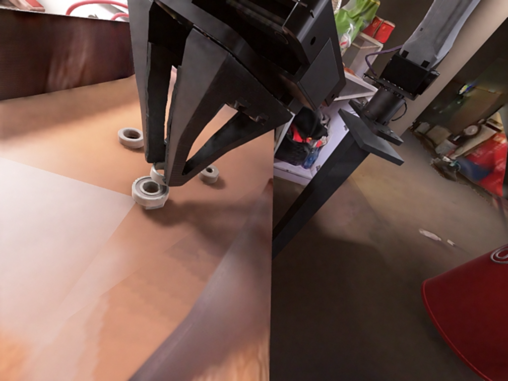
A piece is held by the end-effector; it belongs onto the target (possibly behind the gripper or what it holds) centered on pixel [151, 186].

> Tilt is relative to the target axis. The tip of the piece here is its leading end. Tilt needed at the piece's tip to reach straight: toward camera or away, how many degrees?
Away, 5°
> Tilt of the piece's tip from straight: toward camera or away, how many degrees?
Toward, 5°
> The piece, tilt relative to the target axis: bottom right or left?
Left
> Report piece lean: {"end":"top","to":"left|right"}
{"end":"top","to":"right"}
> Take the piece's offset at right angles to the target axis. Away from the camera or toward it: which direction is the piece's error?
Away from the camera.
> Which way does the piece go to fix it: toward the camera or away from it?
Toward the camera, 4.5 mm.
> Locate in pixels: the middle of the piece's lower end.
(164, 177)
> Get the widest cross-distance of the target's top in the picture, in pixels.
38
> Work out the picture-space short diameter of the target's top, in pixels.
24
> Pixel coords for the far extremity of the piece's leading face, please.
(165, 169)
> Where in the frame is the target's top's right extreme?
(169, 188)
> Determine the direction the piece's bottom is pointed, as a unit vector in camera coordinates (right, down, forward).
[-0.46, 0.72, 0.51]
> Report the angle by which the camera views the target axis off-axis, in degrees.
44
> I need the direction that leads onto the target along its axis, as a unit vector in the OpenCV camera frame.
[-0.38, 0.68, 0.62]
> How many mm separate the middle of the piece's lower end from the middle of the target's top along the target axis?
5.7 mm
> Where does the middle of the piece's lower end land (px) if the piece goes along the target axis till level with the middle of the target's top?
(163, 183)
